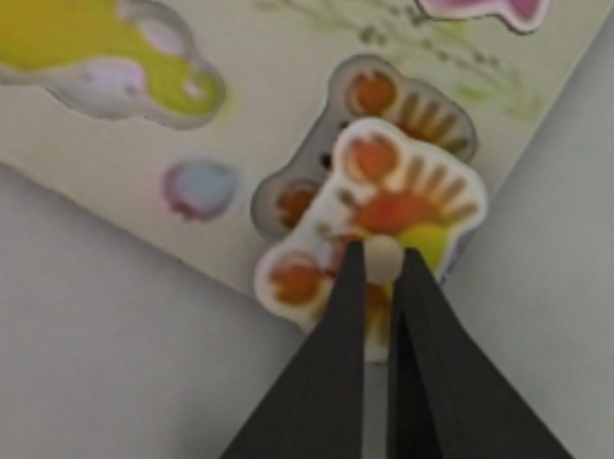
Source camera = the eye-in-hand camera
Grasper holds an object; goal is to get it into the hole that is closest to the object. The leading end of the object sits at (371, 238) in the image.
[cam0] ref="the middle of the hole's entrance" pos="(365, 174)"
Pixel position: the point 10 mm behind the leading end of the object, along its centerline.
(375, 249)
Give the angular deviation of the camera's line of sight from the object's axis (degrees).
16°
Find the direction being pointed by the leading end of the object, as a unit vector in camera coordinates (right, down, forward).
[-0.16, -0.13, 0.98]
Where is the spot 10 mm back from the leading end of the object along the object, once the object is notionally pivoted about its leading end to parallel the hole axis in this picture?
(377, 245)
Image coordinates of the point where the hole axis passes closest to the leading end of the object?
(369, 176)
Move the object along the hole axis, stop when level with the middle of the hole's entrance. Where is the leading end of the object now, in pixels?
(367, 234)
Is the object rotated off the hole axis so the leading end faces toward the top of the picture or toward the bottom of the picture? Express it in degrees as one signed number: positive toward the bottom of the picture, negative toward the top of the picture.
-5
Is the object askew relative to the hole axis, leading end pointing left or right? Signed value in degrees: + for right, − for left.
2
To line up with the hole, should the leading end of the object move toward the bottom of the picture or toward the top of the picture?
up
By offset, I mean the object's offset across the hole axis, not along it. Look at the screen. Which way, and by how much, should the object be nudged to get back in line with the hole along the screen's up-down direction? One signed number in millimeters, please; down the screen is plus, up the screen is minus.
-16.0 mm
